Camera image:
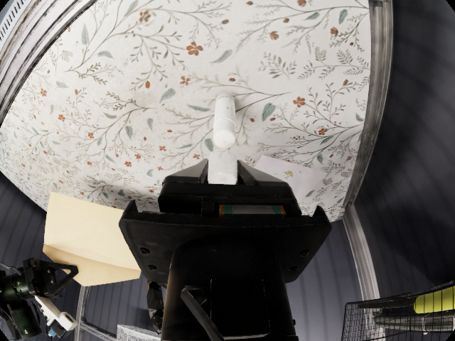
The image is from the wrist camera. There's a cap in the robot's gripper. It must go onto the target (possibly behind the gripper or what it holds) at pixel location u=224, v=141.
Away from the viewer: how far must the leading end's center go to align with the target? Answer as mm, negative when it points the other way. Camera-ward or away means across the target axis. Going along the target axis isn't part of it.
-1
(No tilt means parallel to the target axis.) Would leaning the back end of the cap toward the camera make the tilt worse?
No
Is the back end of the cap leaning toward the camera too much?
No
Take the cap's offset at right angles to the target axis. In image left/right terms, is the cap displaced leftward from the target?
Yes
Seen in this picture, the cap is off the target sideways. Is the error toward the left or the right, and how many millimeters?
Toward the left, 2 mm
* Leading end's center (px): (222, 157)
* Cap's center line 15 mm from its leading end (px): (222, 171)
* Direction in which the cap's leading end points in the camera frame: [0.00, -0.84, 0.54]
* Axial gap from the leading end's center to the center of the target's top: 23 mm
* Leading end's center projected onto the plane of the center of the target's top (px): (223, 141)
